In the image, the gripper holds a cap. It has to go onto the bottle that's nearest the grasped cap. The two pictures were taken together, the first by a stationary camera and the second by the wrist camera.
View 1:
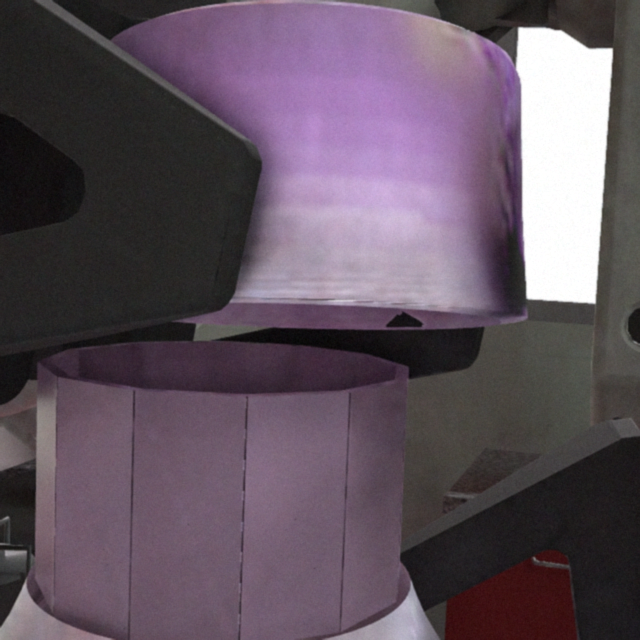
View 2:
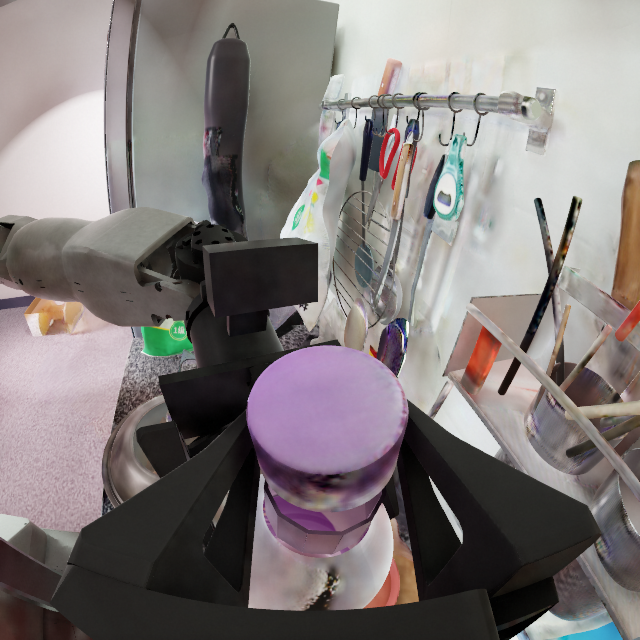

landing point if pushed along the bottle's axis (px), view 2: (325, 455)
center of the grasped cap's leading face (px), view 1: (301, 318)
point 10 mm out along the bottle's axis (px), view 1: (230, 276)
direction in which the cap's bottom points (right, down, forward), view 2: [0.02, 0.77, 0.64]
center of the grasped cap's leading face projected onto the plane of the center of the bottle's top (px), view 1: (299, 373)
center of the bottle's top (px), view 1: (227, 363)
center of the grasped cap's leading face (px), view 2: (327, 446)
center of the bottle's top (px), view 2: (326, 479)
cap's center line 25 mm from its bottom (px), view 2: (327, 405)
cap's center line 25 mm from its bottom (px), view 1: (308, 94)

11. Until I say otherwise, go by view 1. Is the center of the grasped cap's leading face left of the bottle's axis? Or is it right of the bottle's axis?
right

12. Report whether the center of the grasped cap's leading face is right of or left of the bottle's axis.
right
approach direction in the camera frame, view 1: [-0.04, 0.99, 0.10]

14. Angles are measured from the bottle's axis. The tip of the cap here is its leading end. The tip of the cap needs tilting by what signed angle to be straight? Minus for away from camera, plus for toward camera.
-9°
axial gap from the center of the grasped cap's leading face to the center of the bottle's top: 0.0061 m

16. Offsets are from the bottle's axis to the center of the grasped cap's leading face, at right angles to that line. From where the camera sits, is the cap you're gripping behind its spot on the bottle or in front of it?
In front

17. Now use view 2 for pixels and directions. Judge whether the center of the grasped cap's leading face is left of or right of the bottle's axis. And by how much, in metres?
left, 0.0023 m

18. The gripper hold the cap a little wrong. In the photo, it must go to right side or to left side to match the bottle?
Right side
